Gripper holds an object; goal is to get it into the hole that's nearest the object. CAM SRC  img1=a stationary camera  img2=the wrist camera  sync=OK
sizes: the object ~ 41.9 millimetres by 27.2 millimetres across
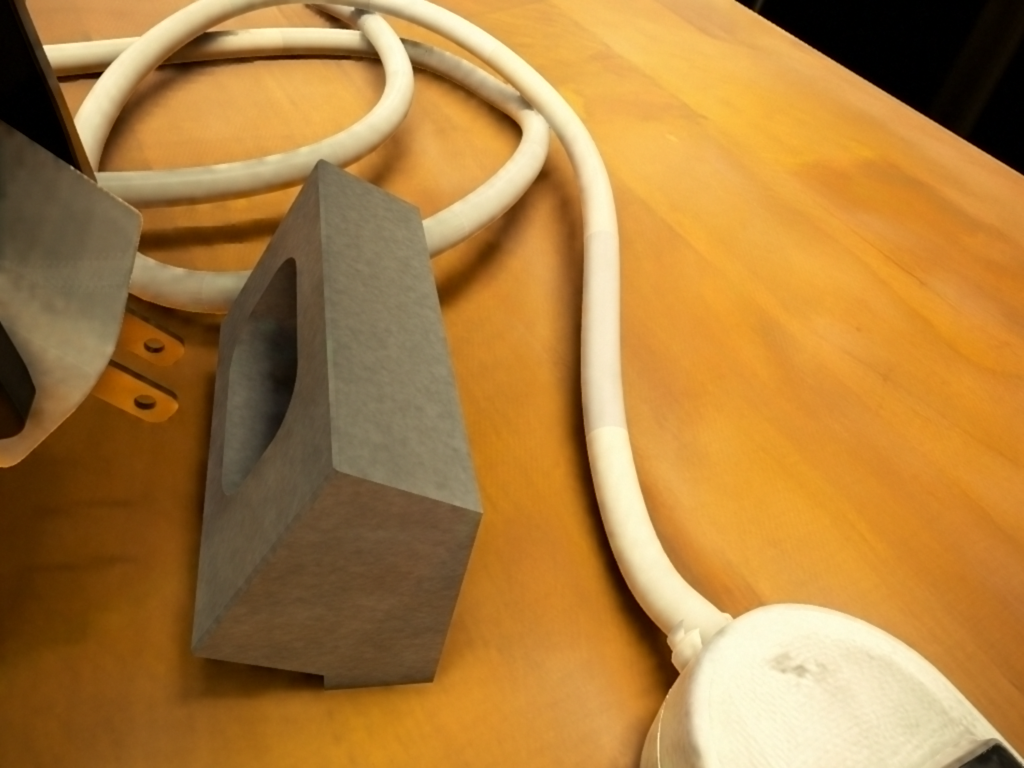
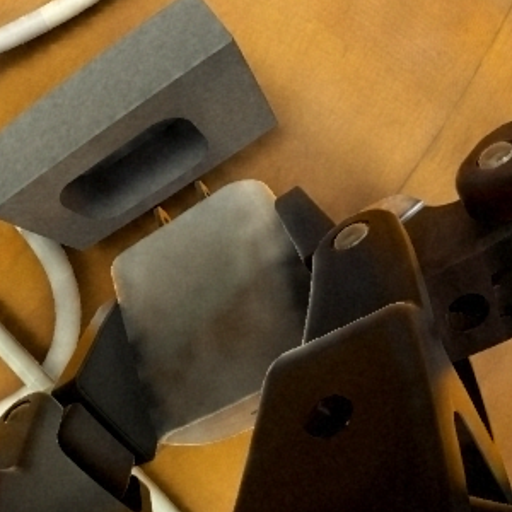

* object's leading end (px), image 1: [175, 383]
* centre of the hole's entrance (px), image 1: [259, 369]
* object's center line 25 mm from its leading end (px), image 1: [15, 297]
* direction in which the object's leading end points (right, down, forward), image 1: [0.62, 0.47, 0.63]
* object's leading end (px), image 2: [180, 198]
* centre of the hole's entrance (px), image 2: [135, 174]
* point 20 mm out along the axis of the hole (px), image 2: [163, 234]
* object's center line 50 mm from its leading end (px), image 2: [255, 371]
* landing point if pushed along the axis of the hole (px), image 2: [161, 160]
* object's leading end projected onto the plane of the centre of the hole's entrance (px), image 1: [254, 408]

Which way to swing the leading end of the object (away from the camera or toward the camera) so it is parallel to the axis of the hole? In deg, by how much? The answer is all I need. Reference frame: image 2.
toward, 14.2°

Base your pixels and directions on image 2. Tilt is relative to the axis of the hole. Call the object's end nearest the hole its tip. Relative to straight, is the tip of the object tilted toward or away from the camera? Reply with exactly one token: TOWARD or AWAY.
AWAY

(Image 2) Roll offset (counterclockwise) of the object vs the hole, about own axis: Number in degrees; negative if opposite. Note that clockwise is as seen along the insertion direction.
0.2

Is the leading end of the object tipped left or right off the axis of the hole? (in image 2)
right

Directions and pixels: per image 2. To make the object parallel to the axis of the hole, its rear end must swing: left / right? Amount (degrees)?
right, 3.5°

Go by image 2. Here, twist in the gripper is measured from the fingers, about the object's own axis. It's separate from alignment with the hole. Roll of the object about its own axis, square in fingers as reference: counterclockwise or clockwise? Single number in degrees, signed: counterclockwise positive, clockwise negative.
-0.1

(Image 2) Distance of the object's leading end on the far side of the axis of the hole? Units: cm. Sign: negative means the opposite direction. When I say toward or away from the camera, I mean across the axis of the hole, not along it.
-0.06

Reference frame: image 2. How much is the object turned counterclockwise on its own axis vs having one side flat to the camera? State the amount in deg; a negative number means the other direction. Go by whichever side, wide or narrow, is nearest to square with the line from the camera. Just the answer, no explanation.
16.1
